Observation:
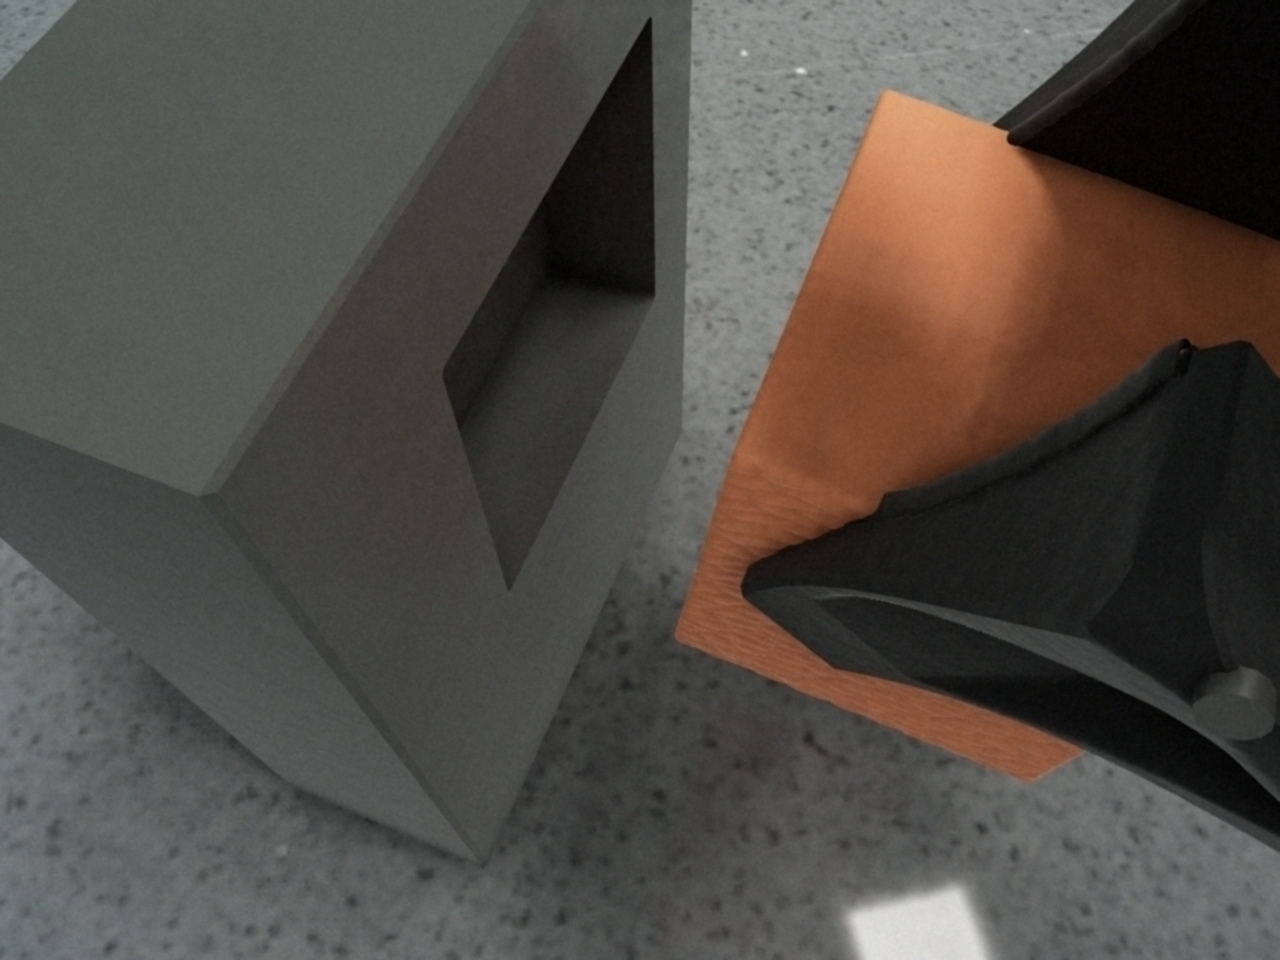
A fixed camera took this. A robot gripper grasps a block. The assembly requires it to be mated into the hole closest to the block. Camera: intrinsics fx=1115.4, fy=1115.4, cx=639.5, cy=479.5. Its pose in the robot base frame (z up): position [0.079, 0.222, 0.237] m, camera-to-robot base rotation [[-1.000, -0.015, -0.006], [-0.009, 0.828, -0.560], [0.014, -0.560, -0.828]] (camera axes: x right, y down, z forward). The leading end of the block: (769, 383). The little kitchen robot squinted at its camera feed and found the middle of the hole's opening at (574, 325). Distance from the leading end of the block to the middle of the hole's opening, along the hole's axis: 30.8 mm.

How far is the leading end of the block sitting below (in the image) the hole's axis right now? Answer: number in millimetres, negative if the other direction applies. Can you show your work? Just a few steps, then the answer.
Leading end at (769, 383), hole at (574, 325)
Gap along the axis ≈ 30.8 mm
Pushed straight in, it lands at (575, 322)
Its miss has a component of 2.6 px up in the image
Scale that way ≈ 6.68 px/mm
Offset = 2.6 / 6.68 = 0.4 mm
Answer: -0.4

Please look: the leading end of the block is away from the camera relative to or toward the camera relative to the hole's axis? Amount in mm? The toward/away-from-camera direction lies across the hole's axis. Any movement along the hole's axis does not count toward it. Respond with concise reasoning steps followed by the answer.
Leading end at (769, 383), hole at (574, 325)
Gap along the axis ≈ 30.8 mm
Pushed straight in, it lands at (575, 322)
Its miss has a component of 0.5 px toward the camera
Scale that way ≈ 1.95 px/mm
Offset = 0.5 / 1.95 = 0.3 mm
Answer: Toward, 0.3 mm

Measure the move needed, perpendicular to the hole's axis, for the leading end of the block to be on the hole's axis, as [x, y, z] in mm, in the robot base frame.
[0.0, 0.1, -0.4]

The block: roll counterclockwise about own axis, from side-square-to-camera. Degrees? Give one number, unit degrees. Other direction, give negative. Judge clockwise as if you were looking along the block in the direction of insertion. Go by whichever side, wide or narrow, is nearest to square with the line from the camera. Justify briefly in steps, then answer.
Across its leading end, its midline runs from (695, 565) to (832, 231)
Square to the camera, that would run from (693, 581) to (849, 177)
So it's rolled about 34° clockwise
Answer: -34

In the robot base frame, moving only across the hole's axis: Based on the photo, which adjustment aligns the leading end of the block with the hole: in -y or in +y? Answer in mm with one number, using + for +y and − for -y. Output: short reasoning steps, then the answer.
Move down in the image ≈ 0.4 mm, along [0.28, 0.72, -0.63]
Move away from the camera ≈ 0.3 mm, along [-0.23, -0.59, -0.78]
y: 0.4 × 0.72 + 0.3 × -0.59 = 0.1 mm
Answer: 0.1

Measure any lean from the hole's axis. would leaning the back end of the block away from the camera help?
no

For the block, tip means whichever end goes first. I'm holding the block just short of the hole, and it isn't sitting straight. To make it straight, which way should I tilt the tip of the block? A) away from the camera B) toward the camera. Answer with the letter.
A

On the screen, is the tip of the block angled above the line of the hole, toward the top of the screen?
Yes

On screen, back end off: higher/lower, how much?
Lower, 3°

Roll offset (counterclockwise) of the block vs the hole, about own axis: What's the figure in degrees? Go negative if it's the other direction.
0

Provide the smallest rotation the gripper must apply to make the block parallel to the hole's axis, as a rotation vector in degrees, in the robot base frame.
[2, 6, -1]

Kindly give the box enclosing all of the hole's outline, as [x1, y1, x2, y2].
[440, 12, 655, 593]

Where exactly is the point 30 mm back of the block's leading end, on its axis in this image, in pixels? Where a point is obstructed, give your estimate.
(967, 458)

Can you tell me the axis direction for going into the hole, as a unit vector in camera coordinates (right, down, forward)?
[-0.93, -0.32, 0.20]

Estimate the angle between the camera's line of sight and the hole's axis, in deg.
73°

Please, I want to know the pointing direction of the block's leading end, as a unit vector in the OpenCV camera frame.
[-0.93, -0.36, 0.10]
